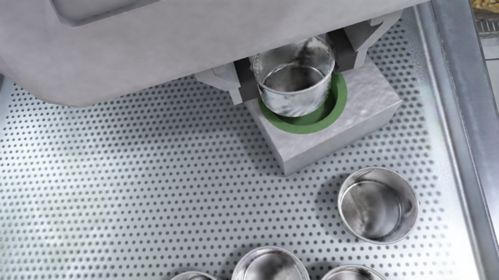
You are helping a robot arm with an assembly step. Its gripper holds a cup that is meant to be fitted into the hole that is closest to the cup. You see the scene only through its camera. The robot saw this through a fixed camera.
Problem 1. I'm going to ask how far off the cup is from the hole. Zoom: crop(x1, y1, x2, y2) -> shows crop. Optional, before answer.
crop(220, 20, 390, 190)
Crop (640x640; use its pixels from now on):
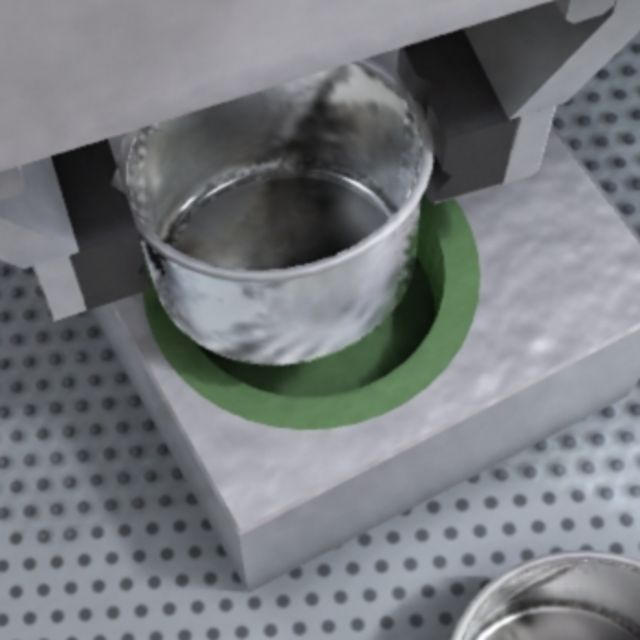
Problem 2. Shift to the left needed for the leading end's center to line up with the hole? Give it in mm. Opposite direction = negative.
-4
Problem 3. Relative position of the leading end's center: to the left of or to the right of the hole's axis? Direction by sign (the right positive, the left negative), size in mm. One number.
-4
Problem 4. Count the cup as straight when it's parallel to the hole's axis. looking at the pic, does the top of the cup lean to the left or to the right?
left
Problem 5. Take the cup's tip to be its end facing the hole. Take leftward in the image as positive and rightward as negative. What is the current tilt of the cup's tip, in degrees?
-3°
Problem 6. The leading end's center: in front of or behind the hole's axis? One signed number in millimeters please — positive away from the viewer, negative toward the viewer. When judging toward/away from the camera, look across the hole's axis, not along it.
-1
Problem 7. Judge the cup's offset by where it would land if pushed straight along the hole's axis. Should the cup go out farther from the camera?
Yes
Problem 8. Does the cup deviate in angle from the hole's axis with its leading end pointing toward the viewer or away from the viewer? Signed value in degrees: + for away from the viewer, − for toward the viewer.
-11
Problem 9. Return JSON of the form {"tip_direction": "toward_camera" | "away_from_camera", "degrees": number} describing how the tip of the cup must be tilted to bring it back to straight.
{"tip_direction": "away_from_camera", "degrees": 11}
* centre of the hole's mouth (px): (307, 273)
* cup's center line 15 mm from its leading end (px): (275, 196)
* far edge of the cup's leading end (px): (284, 167)
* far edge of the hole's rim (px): (307, 157)
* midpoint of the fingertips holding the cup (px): (275, 215)
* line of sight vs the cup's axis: 39 degrees
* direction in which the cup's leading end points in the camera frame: [0.18, 0.50, 0.84]
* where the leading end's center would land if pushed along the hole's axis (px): (283, 280)
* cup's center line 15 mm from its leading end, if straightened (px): (281, 213)
